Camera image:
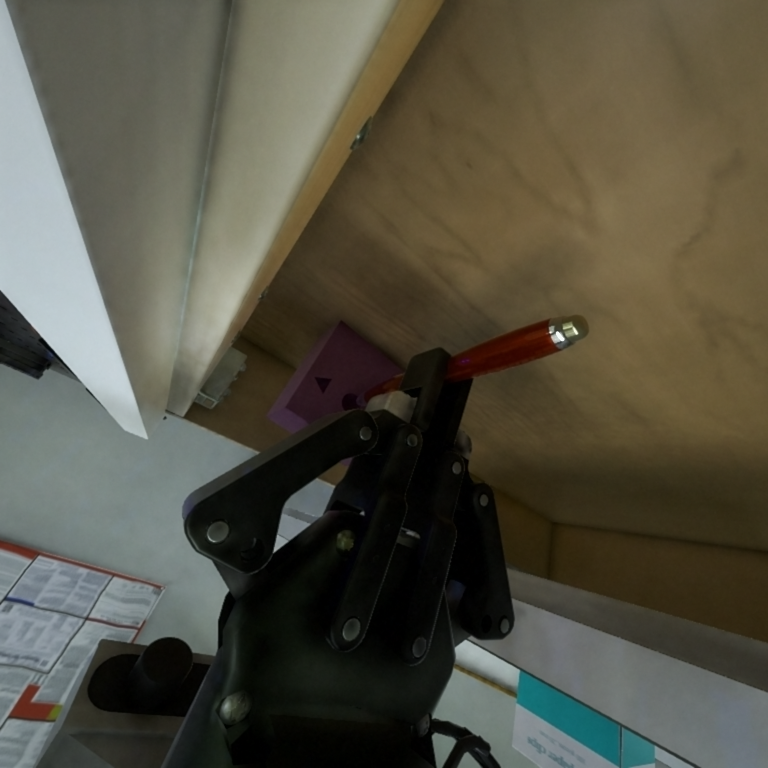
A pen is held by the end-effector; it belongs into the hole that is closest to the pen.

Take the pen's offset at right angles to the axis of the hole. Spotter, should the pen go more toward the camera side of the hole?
Yes
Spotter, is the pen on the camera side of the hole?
No
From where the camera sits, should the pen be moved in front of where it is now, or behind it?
in front
